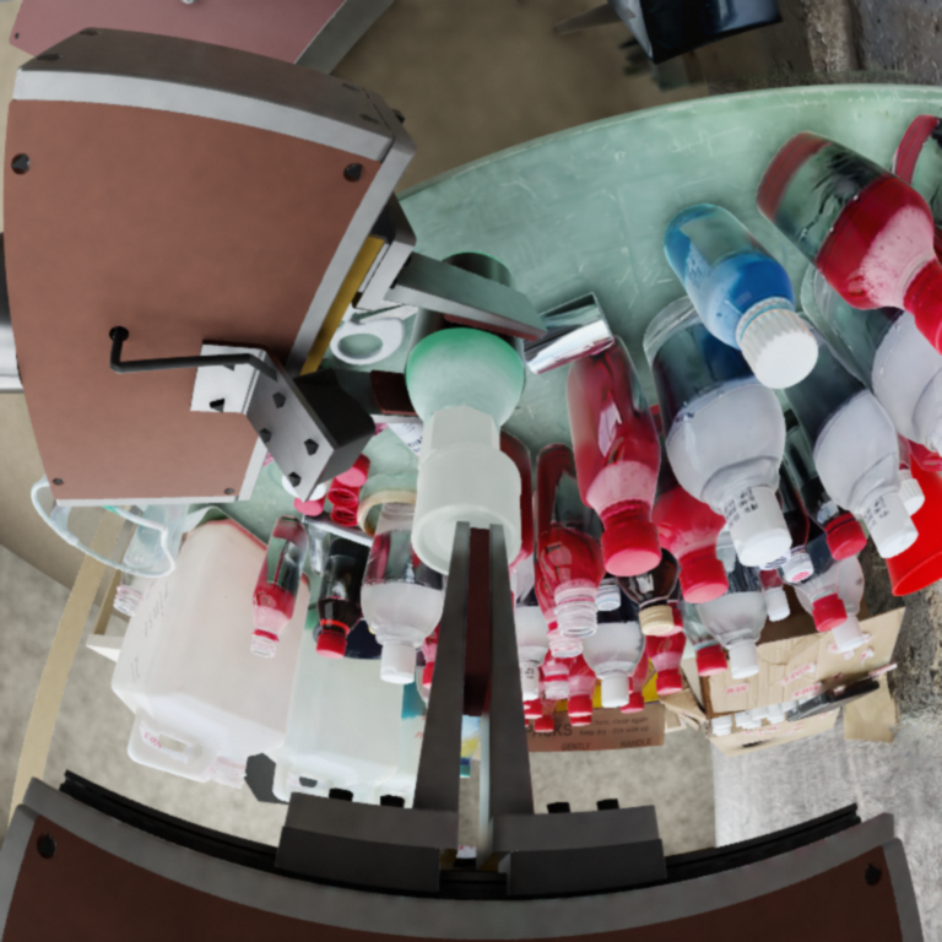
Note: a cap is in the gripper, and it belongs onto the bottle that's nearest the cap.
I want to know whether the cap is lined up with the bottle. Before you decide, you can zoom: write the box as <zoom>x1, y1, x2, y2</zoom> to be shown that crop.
<zoom>380, 410, 550, 580</zoom>
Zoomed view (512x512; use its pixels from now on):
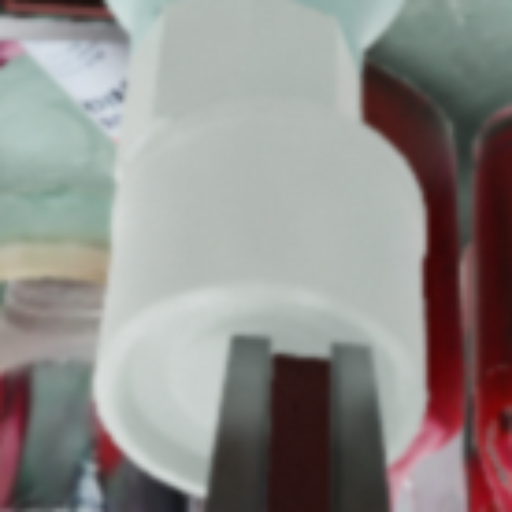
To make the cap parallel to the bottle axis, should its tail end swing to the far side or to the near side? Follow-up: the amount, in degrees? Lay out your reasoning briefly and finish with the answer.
If it were straight, the cap would be seen about 52° from end-on
It's seen about 40° from end-on
Its tail end leans 52 - 40 = 12° to the near side, so its leading end points to the far side
Final answer: far side, 12°
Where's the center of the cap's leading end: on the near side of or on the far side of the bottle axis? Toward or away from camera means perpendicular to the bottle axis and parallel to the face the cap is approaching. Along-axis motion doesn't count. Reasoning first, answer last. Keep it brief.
Leading end at (269, 215), bottle at (237, 185)
Gap along the axis ≈ 5.3 mm
Pushed straight on, it lands at (271, 175)
Its miss has a component of 11.7 px to the near side
Scale that way ≈ 6.12 px/mm
Offset = 11.7 / 6.12 = 1.9 mm
Final answer: near side
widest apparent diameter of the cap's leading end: 309 px
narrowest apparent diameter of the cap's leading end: 235 px
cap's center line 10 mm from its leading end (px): (266, 282)
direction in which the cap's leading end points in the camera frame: [0.03, -0.62, 0.78]
